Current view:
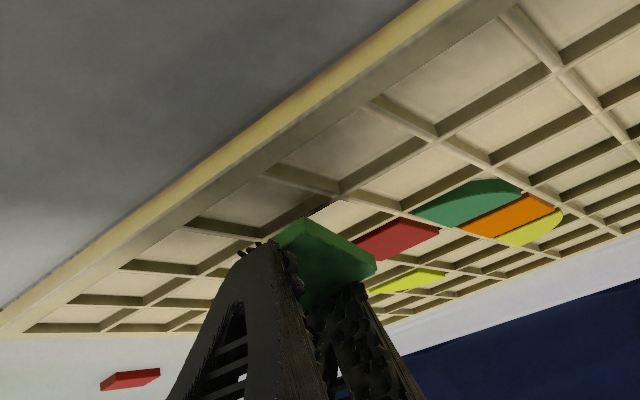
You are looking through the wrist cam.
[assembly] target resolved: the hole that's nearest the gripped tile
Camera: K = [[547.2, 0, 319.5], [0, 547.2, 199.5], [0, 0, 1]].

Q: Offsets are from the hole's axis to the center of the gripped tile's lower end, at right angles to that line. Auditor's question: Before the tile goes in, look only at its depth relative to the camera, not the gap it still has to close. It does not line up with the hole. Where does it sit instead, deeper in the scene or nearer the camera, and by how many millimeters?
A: Deeper in the scene, 4.9 mm
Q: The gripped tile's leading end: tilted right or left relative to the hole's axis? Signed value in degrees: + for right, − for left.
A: 6
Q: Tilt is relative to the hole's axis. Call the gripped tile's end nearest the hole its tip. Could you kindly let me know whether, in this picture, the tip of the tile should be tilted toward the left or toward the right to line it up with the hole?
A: The tip should be tilted toward the left.
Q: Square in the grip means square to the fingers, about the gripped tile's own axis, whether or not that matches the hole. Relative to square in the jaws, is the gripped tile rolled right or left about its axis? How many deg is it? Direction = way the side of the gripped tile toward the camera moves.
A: 1° right
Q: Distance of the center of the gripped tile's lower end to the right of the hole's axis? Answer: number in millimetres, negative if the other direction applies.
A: 8.4
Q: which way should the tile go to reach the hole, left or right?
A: left
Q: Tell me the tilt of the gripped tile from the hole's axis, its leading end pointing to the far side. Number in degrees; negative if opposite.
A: 18
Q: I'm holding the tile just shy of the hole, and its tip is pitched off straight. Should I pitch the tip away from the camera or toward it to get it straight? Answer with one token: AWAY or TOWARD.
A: TOWARD
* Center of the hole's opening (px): [259, 211]
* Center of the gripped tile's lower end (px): [304, 261]
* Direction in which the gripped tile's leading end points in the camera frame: [-0.11, -0.74, 0.67]
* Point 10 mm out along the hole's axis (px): [266, 247]
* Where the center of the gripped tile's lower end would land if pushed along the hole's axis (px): [292, 211]
